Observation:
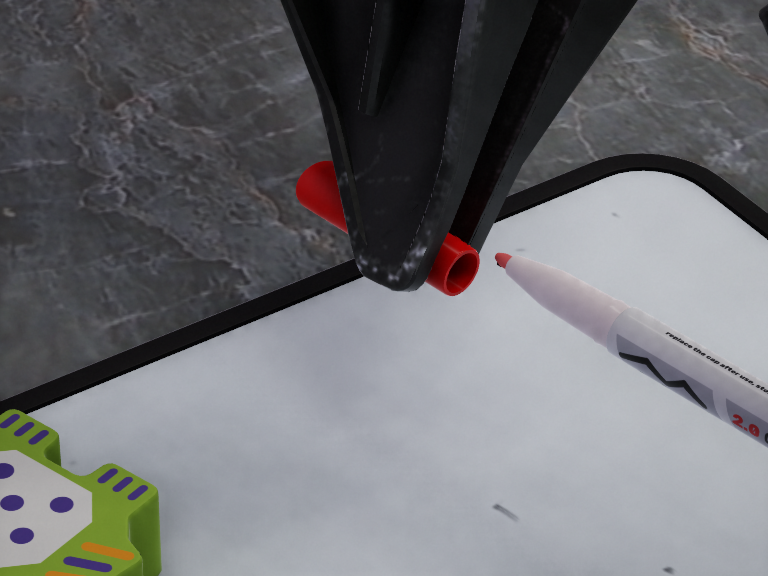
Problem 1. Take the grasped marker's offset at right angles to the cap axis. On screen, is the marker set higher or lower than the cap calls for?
higher
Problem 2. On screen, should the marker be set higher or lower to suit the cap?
lower
